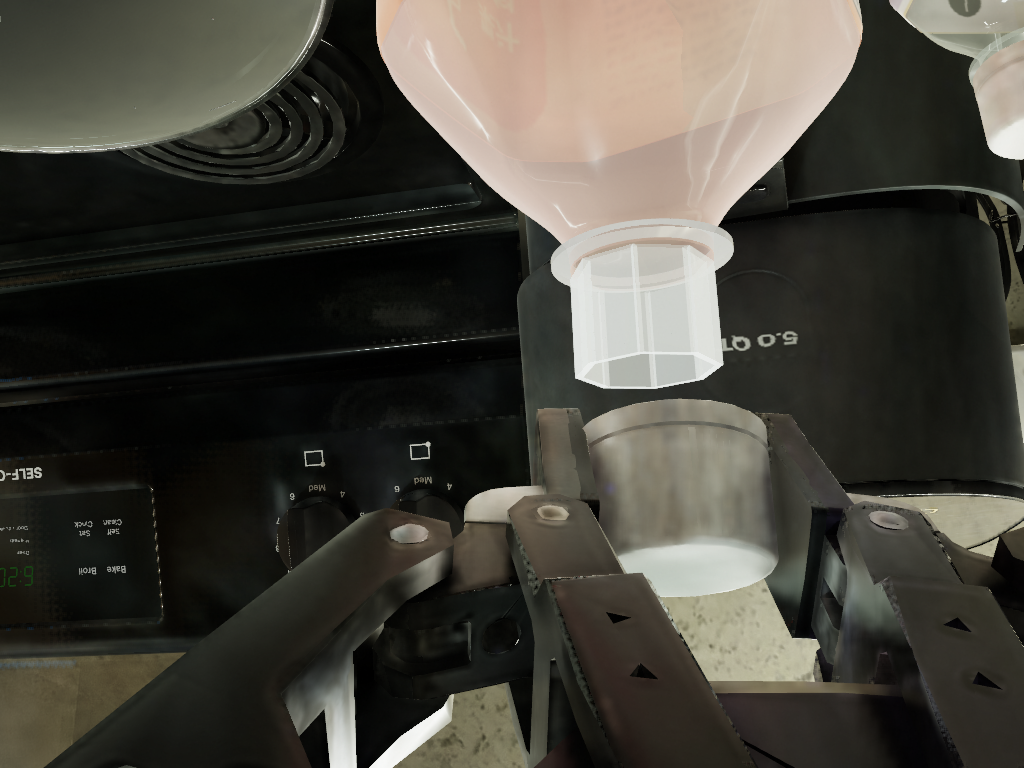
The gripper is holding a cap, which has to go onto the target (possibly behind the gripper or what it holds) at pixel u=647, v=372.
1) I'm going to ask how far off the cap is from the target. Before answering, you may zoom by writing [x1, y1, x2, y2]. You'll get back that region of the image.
[470, 310, 910, 750]
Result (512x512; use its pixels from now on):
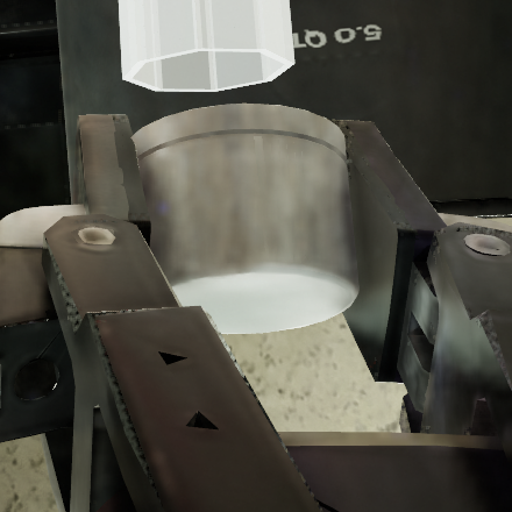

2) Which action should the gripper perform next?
Swing the cap's tail end 13 deg further from the camera, pivoting on its leading end. Shift the cap 3 mm to the left and 8 mm further from the camera. Then guide it straight on.
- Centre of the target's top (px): x=206, y=72
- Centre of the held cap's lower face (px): x=231, y=149
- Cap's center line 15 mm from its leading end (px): x=240, y=247
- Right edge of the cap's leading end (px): x=344, y=141
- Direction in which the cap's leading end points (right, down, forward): [0.00, -0.88, 0.48]
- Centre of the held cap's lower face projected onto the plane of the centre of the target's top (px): x=224, y=56
